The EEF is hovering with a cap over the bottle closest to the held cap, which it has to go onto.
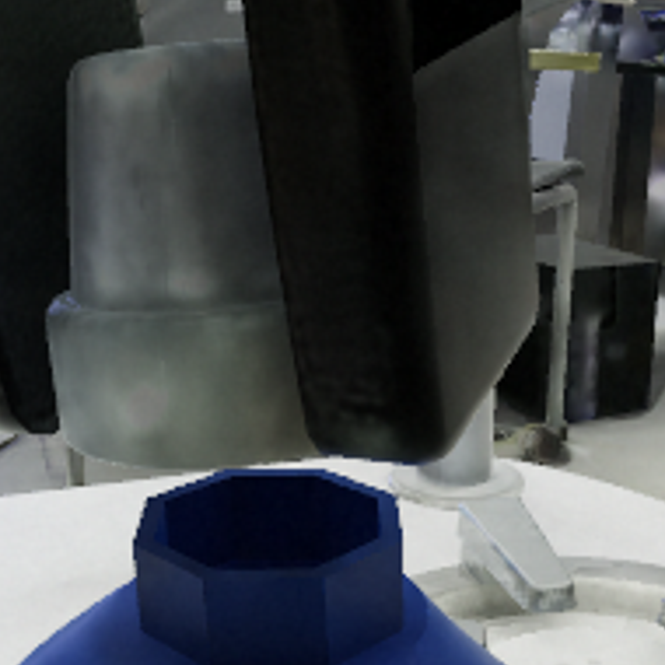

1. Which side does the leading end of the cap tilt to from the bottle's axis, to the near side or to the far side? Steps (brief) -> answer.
If it were straight, the cap would be seen about 71° from end-on
It's seen about 74° from end-on
Its back end leans 74 - 71 = 3° to the far side, so its leading end points to the near side
Answer: near side
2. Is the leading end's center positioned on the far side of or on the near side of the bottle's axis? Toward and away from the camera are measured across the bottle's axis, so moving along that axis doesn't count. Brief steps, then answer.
Leading end at (246, 413), bottle at (269, 516)
Gap along the axis ≈ 8.0 mm
Pushed straight on, it lands at (250, 525)
Its miss has a component of 7.7 px to the near side
Scale that way ≈ 5.93 px/mm
Offset = 7.7 / 5.93 = 1.3 mm
Answer: near side
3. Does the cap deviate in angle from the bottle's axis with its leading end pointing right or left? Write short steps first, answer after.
Leading end at (246, 413)
20 mm back along its center line: (218, 104)
If it were straight, that would be at (248, 103)
The difference has a component of 29.5 px left
At about 15.93 px/mm, that's 29.5 / 15.93 = 1.9 mm
Its back end leans asin(1.9 / 20) = 5° that way, so its leading end points right
Answer: right
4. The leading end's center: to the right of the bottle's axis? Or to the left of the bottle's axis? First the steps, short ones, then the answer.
Leading end at (246, 413), bottle at (269, 516)
Gap along the axis ≈ 8.0 mm
Pushed straight on, it lands at (250, 525)
Its miss has a component of 18.9 px left
Scale that way ≈ 14.43 px/mm
Offset = 18.9 / 14.43 = 1.3 mm
Answer: left
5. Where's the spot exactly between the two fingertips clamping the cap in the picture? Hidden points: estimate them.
(244, 376)
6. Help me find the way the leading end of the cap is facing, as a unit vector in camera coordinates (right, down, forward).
[0.02, 0.96, 0.29]
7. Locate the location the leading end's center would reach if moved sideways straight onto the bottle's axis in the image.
(266, 406)
